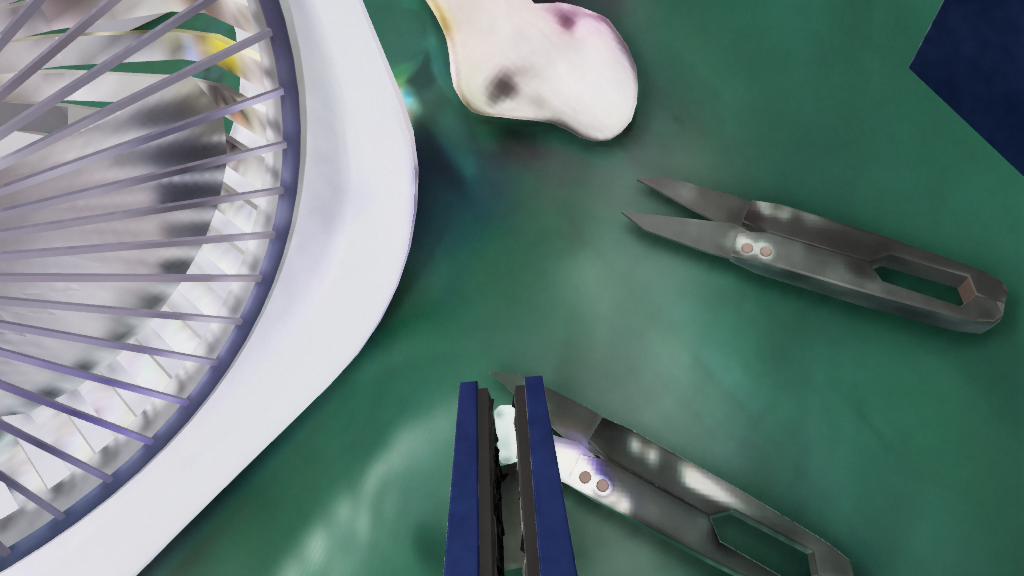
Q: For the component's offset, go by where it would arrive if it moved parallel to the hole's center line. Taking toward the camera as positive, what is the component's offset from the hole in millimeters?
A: 2.8 mm
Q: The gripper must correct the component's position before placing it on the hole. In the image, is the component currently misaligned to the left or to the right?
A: To the right
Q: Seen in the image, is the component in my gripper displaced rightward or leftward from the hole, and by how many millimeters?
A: Rightward, 4.1 mm
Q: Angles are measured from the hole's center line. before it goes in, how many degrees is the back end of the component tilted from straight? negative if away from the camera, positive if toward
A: -12.6°
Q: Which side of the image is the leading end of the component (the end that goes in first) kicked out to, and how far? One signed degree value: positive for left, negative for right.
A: 7.4°
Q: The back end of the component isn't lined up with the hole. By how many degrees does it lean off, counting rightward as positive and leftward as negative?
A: +7.4°
